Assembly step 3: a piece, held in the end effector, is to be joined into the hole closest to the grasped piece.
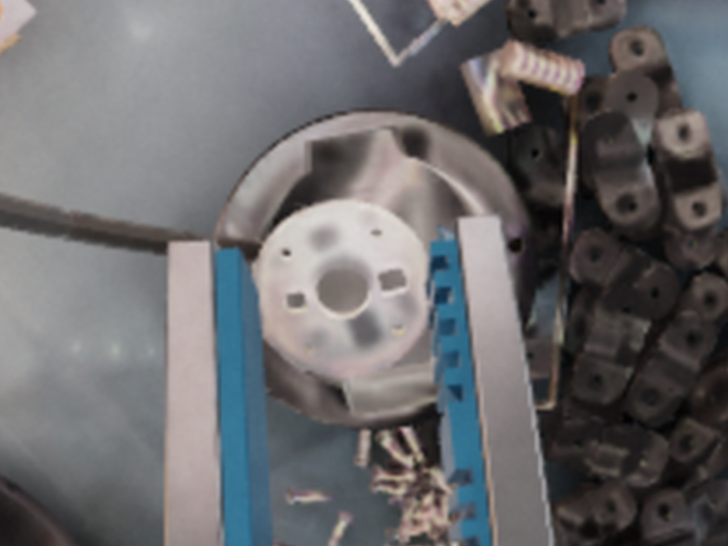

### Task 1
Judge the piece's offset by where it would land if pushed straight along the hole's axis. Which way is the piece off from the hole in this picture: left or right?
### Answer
left
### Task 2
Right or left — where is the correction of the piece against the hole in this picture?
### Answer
Right
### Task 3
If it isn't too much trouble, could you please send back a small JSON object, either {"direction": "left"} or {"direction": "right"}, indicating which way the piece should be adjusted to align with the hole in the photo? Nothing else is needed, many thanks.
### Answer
{"direction": "right"}
